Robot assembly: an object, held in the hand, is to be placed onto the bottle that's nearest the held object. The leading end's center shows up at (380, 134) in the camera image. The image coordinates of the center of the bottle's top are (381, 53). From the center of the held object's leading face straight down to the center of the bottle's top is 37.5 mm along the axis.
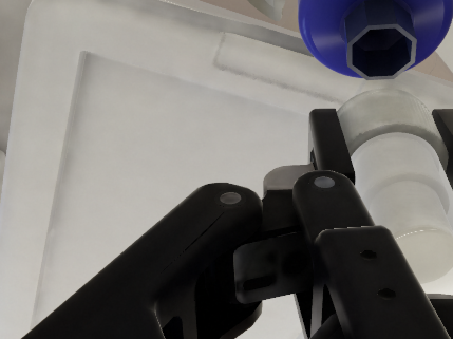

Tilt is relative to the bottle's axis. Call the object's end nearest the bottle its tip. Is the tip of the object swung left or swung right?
It's swung left.
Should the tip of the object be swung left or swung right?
It should be swung right.
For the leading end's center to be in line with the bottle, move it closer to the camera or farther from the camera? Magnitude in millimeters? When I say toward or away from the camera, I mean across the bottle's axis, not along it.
farther, 1.7 mm
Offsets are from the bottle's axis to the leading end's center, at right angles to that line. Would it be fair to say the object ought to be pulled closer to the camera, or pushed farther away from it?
pushed
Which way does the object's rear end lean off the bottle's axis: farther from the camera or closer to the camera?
closer
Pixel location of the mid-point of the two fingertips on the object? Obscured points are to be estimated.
(379, 140)
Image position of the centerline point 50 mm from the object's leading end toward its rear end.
(423, 267)
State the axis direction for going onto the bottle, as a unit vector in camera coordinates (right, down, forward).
[0.06, -0.67, 0.74]
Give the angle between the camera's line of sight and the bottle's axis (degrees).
36°
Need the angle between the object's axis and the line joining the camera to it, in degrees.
33°
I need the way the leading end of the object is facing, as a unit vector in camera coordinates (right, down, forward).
[0.02, -0.51, 0.86]
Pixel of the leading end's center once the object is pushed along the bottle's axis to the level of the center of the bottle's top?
(367, 51)
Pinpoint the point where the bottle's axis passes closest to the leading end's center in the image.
(396, 136)
